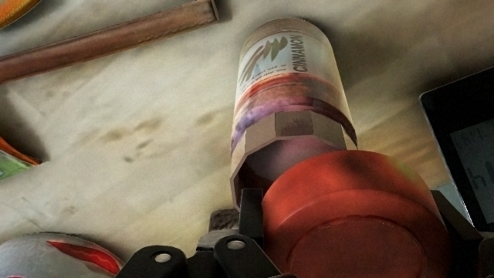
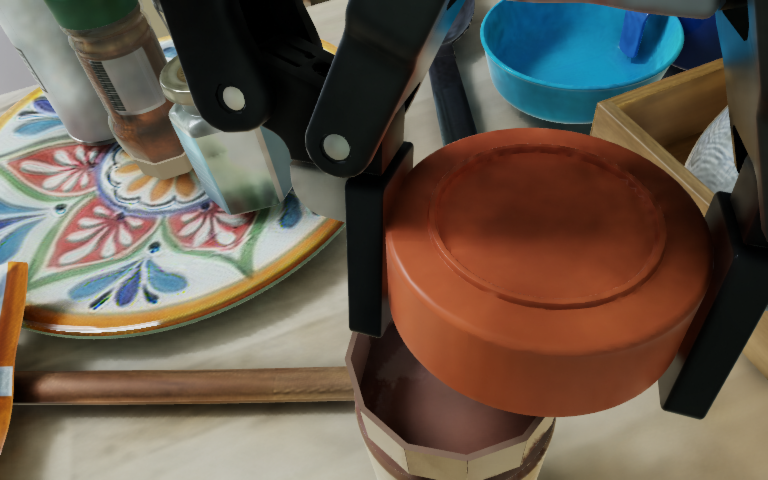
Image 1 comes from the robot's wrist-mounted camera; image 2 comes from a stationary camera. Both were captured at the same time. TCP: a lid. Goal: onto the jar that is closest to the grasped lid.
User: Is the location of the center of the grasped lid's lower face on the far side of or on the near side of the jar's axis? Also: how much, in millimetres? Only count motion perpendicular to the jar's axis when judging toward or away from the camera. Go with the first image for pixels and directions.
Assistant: Near side, 3.3 mm

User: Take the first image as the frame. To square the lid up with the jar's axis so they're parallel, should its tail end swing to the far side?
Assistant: Yes

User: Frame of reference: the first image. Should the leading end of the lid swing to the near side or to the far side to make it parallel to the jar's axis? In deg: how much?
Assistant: Near side, 4 degrees

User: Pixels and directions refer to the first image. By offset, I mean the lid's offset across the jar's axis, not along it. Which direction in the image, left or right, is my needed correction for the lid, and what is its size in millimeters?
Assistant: Left, 15.4 mm

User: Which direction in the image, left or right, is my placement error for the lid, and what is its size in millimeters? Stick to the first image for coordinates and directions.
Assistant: Right, 15.4 mm

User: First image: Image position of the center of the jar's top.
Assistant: (296,190)

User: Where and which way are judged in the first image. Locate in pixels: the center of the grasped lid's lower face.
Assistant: (344,222)

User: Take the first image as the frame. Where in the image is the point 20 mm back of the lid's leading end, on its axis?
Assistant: (354,267)

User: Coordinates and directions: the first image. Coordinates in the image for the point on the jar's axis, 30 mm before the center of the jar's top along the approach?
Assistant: (301,249)

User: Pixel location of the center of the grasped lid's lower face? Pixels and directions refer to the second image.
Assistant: (529,285)

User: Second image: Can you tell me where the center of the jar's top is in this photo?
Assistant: (453,350)

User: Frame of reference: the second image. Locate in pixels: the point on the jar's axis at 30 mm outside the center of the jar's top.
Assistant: (452,276)

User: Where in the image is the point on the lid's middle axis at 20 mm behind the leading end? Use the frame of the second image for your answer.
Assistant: (542,216)

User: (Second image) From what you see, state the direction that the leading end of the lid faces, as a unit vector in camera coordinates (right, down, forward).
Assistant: [0.07, 0.68, 0.73]

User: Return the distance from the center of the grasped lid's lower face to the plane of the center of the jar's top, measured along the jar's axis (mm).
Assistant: 23.2 mm

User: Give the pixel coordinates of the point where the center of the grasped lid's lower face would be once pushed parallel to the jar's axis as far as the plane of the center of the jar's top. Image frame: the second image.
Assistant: (519,341)

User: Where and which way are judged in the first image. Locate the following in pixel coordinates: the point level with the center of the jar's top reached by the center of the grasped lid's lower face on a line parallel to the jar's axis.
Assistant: (336,178)
